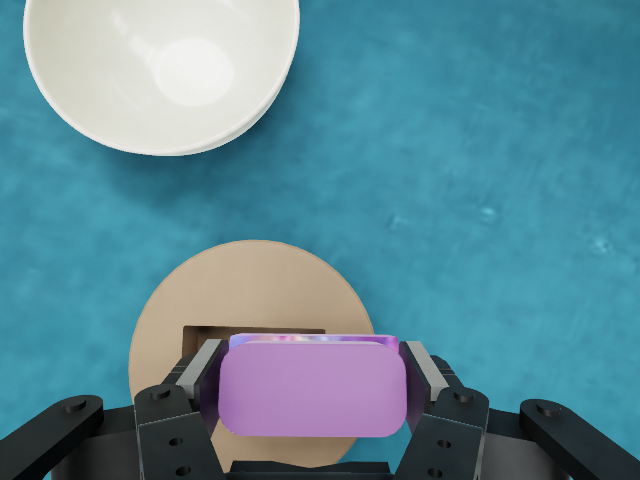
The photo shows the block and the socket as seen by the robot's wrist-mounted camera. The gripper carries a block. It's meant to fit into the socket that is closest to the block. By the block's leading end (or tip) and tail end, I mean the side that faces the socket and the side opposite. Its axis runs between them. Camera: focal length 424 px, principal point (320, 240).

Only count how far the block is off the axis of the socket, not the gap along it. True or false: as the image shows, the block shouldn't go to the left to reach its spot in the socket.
False
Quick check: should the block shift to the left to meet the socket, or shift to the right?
It should shift to the left.
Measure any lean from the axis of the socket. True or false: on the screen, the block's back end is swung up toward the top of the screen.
True
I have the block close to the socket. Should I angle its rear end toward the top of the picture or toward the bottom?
Bottom
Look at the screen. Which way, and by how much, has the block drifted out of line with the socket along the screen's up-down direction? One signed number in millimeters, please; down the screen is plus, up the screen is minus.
+0.8 mm
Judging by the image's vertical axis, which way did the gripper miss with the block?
Down
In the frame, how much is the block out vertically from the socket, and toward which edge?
0.8 mm, toward the bottom edge
